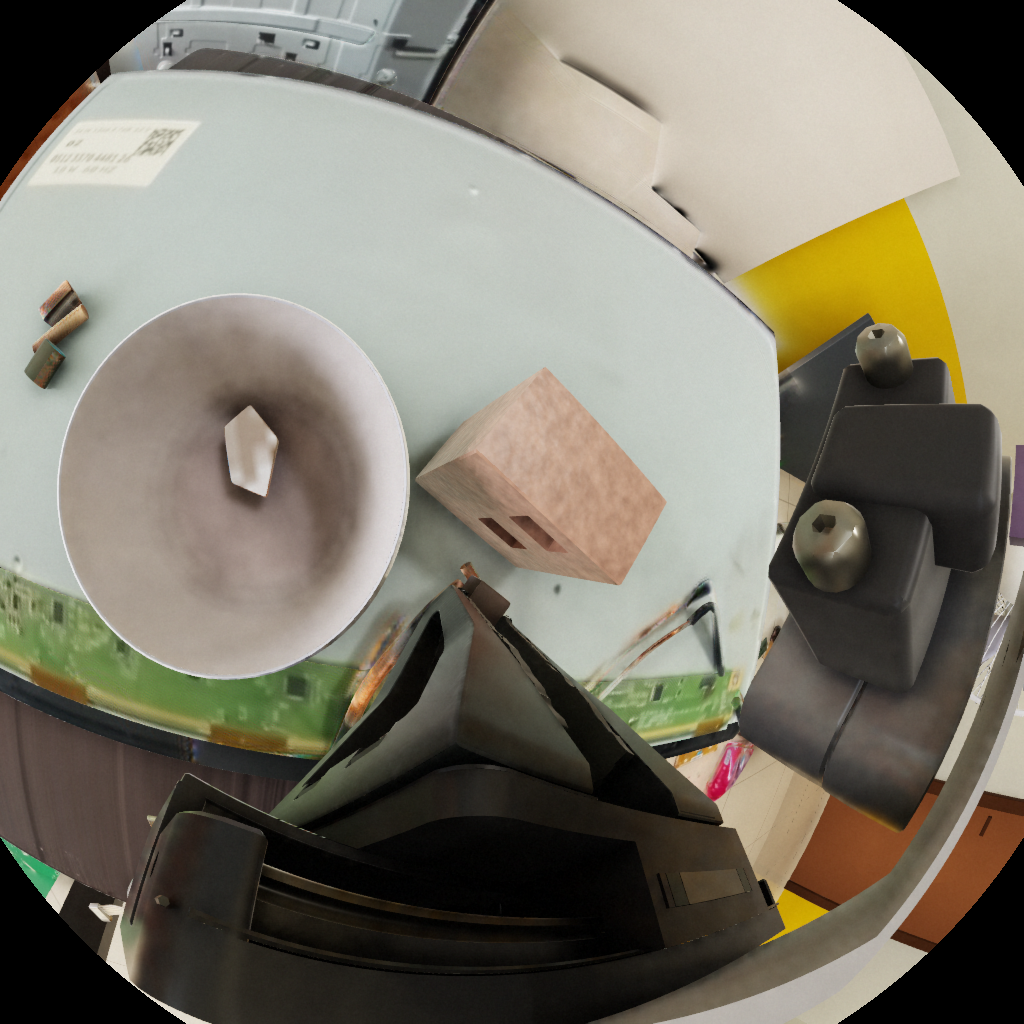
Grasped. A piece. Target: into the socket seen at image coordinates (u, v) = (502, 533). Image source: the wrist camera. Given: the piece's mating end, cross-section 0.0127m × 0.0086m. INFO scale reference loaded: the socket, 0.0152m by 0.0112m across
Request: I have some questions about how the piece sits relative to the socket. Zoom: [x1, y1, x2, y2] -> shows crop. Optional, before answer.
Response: [400, 470, 570, 640]
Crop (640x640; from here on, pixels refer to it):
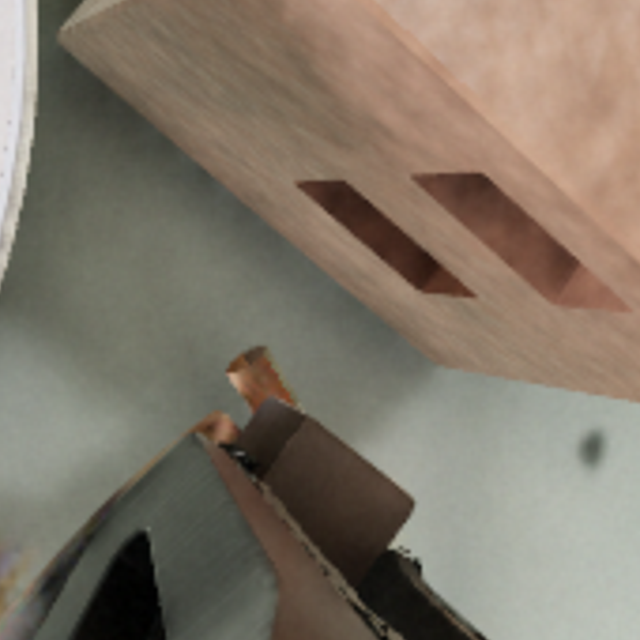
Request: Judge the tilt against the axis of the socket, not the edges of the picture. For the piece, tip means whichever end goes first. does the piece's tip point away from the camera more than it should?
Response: no
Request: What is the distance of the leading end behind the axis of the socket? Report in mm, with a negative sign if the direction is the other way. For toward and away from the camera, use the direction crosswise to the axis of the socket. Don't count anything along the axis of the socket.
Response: -4
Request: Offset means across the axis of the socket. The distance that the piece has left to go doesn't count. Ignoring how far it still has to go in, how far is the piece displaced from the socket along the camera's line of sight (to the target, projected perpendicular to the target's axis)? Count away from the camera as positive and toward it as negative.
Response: -4 mm
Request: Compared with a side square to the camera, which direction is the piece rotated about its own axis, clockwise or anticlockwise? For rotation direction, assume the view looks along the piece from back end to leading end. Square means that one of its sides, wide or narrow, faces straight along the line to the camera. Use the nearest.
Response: Clockwise
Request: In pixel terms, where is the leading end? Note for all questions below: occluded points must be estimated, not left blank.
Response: (344, 446)
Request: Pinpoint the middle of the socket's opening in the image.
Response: (384, 239)
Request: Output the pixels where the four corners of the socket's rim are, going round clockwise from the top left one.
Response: (291, 181), (343, 179), (480, 298), (420, 292)
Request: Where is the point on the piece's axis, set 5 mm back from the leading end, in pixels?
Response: (305, 498)
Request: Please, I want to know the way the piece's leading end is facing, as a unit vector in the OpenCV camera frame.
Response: [0.59, -0.77, 0.23]
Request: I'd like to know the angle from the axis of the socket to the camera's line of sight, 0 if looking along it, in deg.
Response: 76 degrees
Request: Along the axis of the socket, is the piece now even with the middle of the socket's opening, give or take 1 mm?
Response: No
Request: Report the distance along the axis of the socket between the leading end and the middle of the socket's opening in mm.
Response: 16 mm
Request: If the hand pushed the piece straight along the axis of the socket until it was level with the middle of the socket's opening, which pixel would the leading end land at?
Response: (462, 278)
